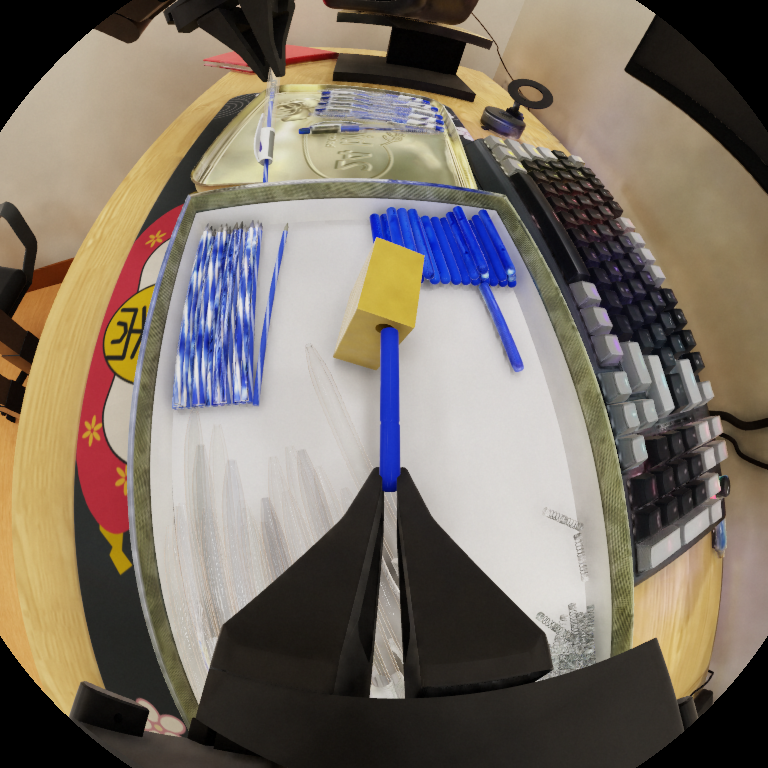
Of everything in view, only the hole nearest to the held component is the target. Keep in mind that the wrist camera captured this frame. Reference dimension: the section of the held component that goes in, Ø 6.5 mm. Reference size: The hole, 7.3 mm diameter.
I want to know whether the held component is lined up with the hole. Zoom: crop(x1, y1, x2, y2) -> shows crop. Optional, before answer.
crop(330, 300, 430, 400)
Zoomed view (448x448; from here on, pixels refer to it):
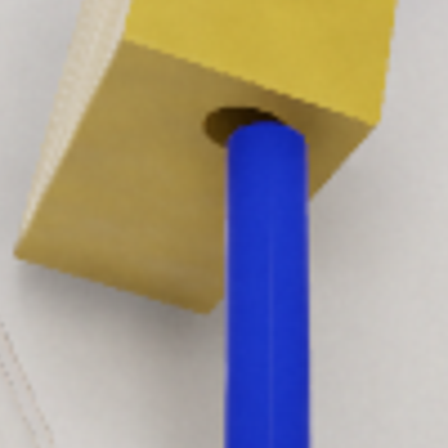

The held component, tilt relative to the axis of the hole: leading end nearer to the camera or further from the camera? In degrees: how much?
nearer, 2°

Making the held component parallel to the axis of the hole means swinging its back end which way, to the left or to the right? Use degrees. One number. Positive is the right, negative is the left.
-10
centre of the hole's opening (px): (247, 131)
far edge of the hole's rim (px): (243, 154)
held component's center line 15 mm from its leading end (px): (267, 312)
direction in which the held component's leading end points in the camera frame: [0.00, -0.94, 0.34]
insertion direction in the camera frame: [0.16, -0.91, 0.38]
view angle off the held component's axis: 61°
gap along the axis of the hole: 0.6 mm
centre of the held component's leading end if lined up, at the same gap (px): (246, 138)
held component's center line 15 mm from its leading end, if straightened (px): (235, 305)
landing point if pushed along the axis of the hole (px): (267, 135)
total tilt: 10°
